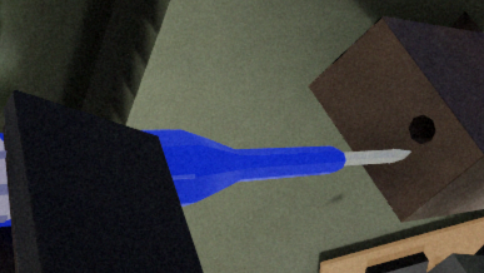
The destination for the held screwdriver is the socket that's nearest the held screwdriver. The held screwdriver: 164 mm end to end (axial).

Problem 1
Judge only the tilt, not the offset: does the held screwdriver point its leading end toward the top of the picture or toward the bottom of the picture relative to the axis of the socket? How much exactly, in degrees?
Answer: 0 degrees

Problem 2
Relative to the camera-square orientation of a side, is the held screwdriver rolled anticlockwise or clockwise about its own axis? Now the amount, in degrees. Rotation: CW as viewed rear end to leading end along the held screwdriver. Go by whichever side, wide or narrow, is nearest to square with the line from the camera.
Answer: Anticlockwise, 34 degrees

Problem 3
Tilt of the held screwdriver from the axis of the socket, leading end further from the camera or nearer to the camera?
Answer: Nearer

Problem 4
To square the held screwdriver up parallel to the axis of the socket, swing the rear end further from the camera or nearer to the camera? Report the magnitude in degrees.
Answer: Nearer, 7 degrees

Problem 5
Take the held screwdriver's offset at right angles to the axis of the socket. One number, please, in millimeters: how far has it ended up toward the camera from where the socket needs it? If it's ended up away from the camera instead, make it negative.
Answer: -3.1 mm

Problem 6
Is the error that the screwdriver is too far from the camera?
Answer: Yes

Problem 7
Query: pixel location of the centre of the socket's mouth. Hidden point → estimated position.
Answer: (422, 129)

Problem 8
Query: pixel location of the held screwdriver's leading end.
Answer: (408, 155)

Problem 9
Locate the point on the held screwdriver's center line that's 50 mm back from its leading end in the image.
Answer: (267, 163)

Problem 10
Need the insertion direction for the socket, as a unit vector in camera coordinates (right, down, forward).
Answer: [0.63, 0.01, 0.78]

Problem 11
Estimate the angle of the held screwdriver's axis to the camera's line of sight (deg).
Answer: 33 degrees

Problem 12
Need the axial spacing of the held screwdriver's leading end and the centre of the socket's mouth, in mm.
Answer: 1.5 mm

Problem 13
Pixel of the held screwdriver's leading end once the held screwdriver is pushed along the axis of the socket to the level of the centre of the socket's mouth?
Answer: (410, 154)
